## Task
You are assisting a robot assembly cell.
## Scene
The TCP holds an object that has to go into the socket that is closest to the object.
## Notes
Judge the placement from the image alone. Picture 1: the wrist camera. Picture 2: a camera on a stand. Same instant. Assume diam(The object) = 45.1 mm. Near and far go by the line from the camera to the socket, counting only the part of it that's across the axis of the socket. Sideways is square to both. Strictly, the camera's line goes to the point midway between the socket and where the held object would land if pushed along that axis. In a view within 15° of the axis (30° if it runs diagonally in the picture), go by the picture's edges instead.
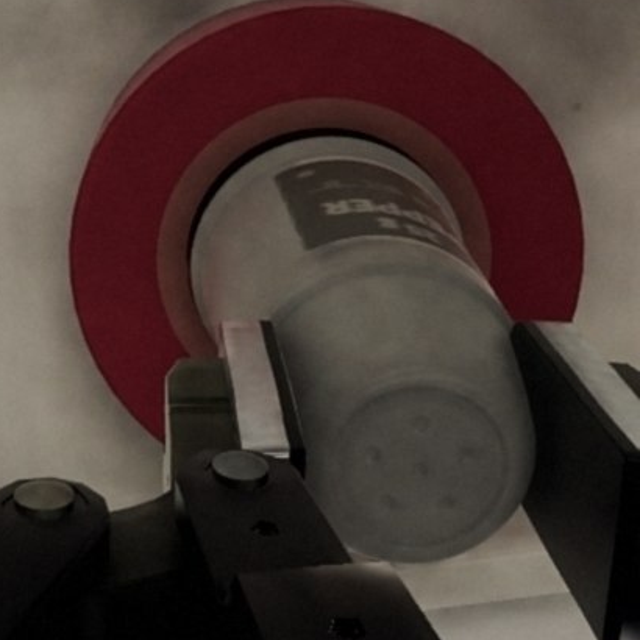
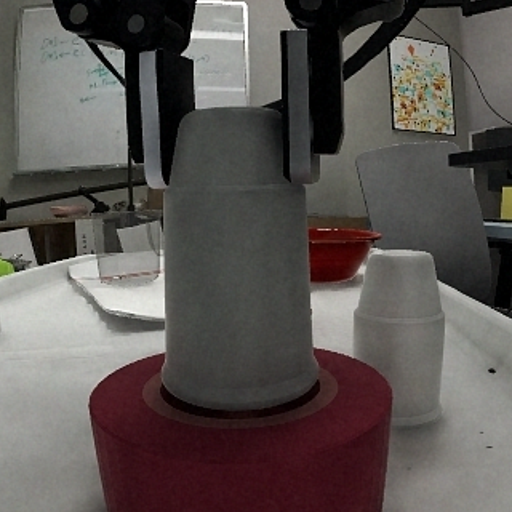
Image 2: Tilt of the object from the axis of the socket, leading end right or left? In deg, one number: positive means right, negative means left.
0
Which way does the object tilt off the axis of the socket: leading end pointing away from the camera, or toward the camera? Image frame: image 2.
away
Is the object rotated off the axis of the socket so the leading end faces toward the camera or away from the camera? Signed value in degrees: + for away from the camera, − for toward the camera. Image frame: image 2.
4
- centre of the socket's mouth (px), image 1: (321,261)
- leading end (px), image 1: (324,265)
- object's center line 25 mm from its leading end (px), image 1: (349,318)
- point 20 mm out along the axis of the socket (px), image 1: (337,292)
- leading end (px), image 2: (240,373)
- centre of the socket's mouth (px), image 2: (240,384)
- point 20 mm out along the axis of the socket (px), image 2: (237,317)
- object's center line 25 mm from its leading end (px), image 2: (237,289)
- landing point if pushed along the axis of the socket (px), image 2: (240,384)
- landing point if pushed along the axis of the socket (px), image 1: (322,260)
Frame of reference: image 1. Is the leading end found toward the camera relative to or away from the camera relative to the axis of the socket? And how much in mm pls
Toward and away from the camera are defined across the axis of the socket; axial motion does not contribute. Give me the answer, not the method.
toward, 0.1 mm
